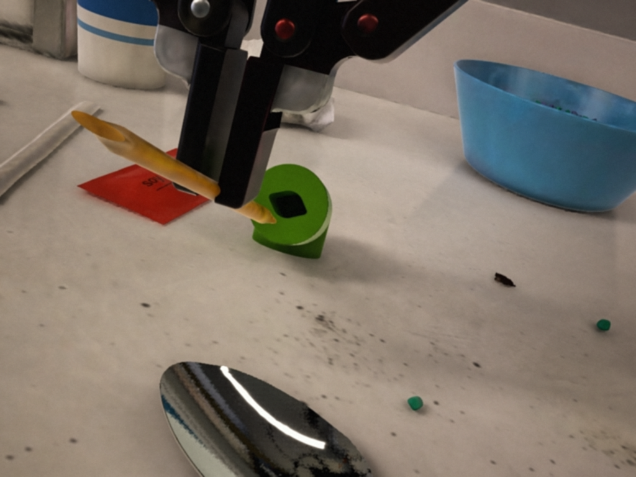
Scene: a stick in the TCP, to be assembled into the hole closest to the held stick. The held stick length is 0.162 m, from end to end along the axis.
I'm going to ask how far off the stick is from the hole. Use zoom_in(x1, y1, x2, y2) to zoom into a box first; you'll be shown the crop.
zoom_in(190, 180, 330, 320)
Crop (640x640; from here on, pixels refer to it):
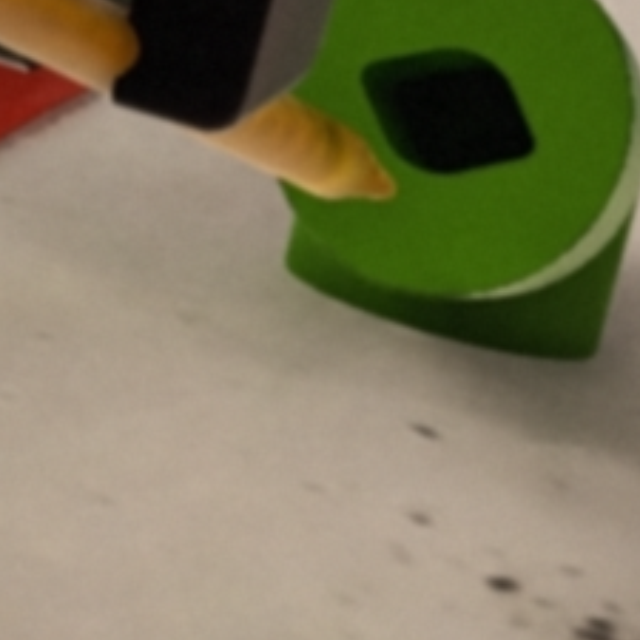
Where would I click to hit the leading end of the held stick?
(347, 168)
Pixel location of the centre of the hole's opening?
(447, 110)
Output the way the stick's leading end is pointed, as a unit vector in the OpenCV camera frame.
[0.08, 0.05, 1.00]
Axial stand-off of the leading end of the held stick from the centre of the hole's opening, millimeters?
Hard to tell when looking along the axis: probably 0 to 26 mm. A side view would help.
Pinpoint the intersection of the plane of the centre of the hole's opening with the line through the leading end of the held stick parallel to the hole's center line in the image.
(372, 176)
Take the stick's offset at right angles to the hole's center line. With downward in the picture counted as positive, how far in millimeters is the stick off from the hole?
+6 mm
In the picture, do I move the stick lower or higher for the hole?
Move it higher in the picture.
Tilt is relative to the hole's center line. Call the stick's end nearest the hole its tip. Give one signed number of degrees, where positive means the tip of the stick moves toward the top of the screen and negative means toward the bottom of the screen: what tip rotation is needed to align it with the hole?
2
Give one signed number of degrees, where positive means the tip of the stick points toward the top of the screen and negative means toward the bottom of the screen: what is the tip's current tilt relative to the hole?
-2
